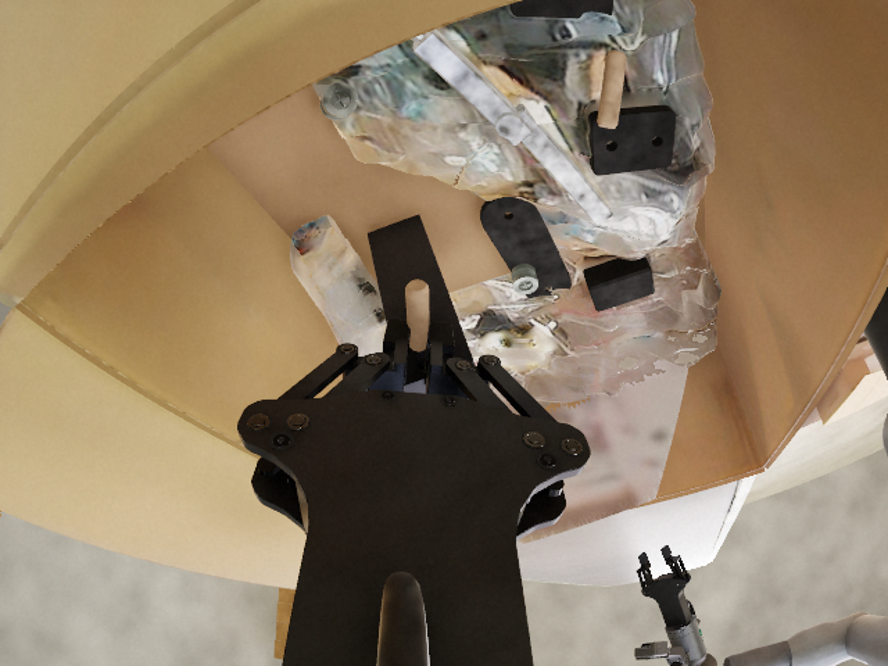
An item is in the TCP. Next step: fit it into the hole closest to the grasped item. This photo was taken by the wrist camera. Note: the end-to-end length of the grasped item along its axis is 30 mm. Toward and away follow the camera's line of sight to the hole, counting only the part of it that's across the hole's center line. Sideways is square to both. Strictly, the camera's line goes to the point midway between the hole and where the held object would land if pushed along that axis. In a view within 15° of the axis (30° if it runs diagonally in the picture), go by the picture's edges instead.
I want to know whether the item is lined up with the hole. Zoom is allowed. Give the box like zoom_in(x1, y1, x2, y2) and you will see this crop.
zoom_in(340, 260, 480, 400)
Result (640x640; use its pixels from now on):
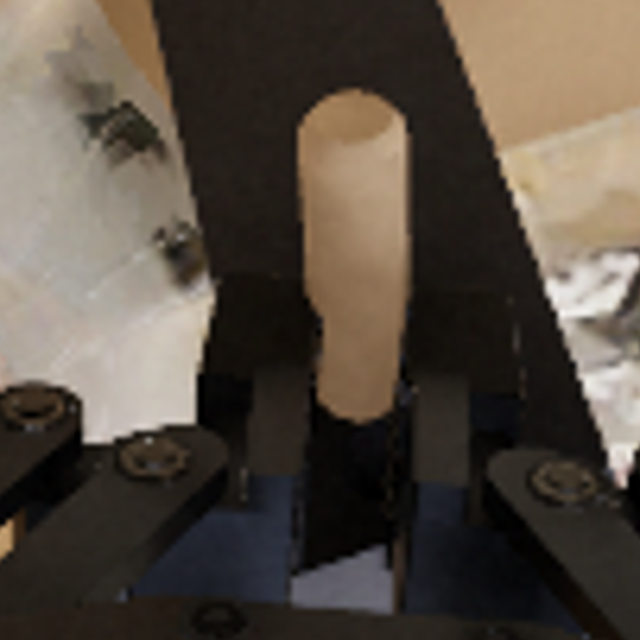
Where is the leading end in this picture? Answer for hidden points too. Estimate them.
(360, 394)
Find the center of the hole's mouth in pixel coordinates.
(388, 457)
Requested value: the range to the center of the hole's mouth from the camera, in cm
17.7 cm
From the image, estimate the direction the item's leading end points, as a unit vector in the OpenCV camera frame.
[-0.02, 0.69, 0.72]
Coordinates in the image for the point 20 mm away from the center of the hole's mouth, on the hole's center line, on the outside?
(322, 321)
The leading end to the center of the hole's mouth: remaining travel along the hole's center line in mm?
9.0 mm
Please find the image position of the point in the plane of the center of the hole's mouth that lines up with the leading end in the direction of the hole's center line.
(389, 452)
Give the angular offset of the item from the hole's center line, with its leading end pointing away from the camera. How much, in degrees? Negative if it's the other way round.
-1
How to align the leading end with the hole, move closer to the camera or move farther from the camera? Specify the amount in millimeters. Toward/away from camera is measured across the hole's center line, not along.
closer, 0.5 mm
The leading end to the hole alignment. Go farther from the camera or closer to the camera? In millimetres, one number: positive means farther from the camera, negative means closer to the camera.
-0.5
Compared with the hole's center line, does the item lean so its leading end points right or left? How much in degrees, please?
left, 16°
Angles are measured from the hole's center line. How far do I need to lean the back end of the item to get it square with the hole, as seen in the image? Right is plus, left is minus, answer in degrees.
-16°
